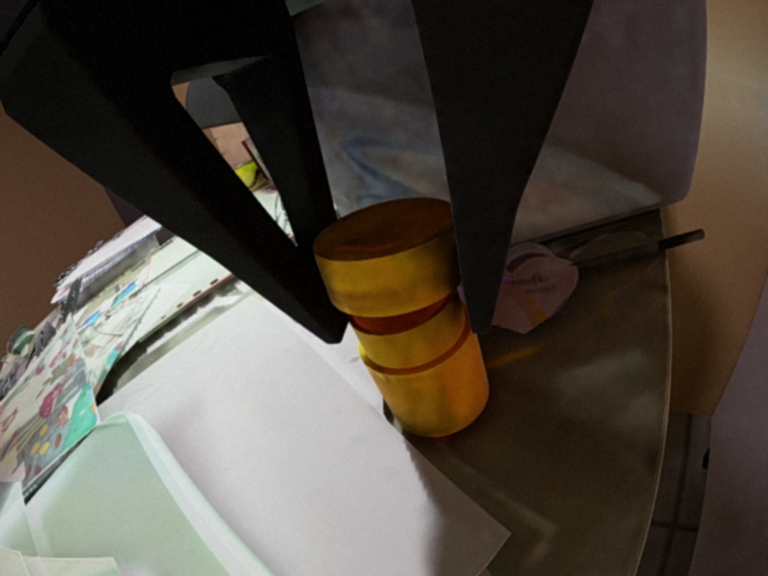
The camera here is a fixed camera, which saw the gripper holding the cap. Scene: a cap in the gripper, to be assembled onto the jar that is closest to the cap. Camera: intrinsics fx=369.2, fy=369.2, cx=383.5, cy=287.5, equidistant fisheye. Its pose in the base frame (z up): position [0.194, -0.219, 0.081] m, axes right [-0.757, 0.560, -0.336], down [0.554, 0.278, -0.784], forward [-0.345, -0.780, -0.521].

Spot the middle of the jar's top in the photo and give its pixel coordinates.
[399, 295]
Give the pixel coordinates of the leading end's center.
[397, 273]
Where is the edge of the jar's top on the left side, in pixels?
[346, 316]
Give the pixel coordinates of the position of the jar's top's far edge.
[389, 269]
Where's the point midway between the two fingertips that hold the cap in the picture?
[407, 319]
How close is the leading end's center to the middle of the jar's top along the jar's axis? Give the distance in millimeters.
6.7 mm
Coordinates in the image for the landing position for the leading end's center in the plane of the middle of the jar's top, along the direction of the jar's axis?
[407, 299]
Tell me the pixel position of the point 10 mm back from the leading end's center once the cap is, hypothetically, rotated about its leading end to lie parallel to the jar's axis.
[380, 230]
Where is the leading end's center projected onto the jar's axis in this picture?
[389, 270]
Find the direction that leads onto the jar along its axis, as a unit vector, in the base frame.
[0.00, 0.00, -1.00]
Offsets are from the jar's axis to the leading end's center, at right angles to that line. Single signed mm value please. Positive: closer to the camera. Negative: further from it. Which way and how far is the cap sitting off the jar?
2.5
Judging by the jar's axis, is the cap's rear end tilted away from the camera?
Yes
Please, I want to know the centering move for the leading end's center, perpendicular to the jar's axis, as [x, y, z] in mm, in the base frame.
[-0.1, -2.8, 0.0]
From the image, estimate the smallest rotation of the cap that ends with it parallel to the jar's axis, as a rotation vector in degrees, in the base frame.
[1, 6, 0]
